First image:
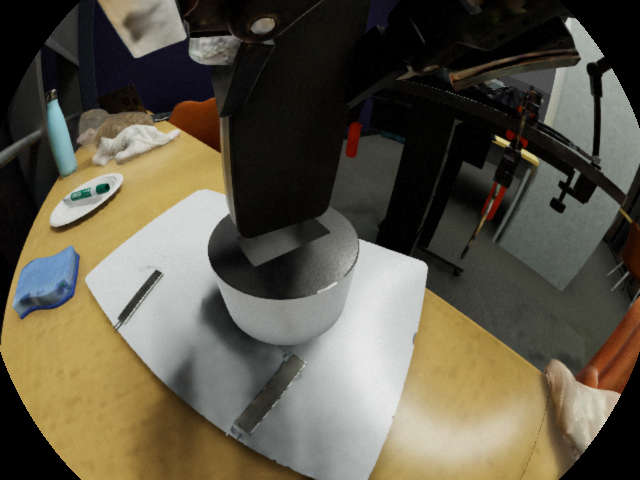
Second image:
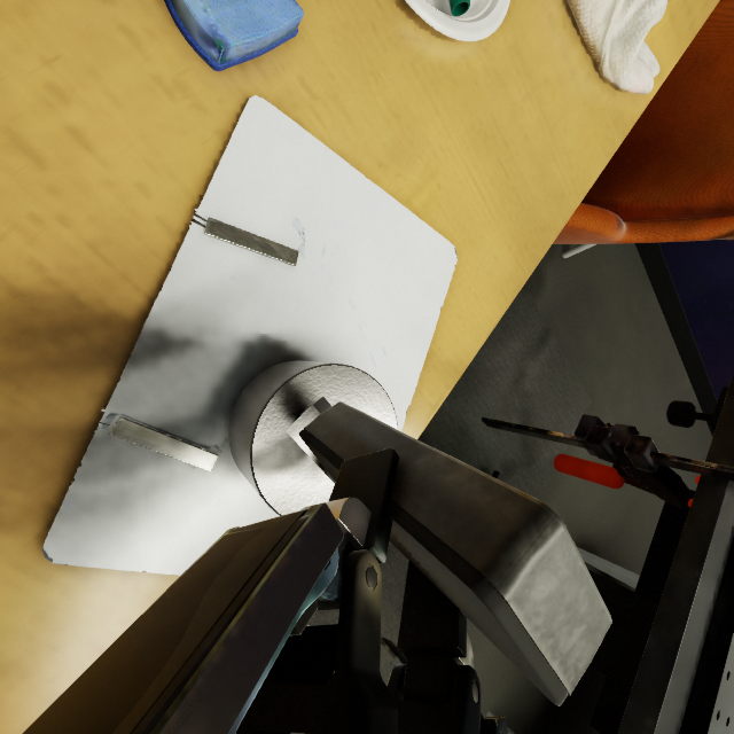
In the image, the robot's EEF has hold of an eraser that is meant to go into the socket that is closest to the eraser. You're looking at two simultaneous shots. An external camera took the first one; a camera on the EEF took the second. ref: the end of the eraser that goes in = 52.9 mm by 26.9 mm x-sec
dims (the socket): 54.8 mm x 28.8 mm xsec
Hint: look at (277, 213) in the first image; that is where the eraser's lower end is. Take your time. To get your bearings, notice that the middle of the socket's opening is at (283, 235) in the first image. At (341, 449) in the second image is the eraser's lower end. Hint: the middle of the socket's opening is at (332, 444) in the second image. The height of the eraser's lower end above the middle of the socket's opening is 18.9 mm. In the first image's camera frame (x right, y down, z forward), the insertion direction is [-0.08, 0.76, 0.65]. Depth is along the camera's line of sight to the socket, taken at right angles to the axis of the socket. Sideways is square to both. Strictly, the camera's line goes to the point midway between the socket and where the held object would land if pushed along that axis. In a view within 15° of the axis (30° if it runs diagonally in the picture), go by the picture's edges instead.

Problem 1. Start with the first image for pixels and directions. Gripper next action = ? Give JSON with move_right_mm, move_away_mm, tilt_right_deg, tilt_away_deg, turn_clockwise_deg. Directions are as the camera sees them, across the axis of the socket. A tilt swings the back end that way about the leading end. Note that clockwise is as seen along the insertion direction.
{"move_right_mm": 3.1, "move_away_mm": 3.7, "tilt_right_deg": -3, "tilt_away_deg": 4, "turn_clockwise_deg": -4}
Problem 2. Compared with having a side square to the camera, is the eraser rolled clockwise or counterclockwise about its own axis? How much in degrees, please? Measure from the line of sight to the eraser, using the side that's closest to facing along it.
26.9 deg counterclockwise
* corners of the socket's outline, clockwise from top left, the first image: (233, 238), (305, 211), (331, 232), (254, 267)
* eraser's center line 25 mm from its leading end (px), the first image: (278, 173)
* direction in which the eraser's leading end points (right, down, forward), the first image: [-0.14, 0.71, 0.69]
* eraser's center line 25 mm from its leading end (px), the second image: (362, 465)
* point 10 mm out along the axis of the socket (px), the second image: (340, 448)
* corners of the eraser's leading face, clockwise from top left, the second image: (297, 434), (337, 401), (380, 462), (345, 495)
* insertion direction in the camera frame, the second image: [-0.52, -0.04, 0.85]
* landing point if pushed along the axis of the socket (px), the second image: (326, 441)
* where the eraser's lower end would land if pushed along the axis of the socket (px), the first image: (278, 239)
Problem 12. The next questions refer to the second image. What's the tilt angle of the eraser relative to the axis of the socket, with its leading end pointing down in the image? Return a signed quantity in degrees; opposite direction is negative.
-5.3
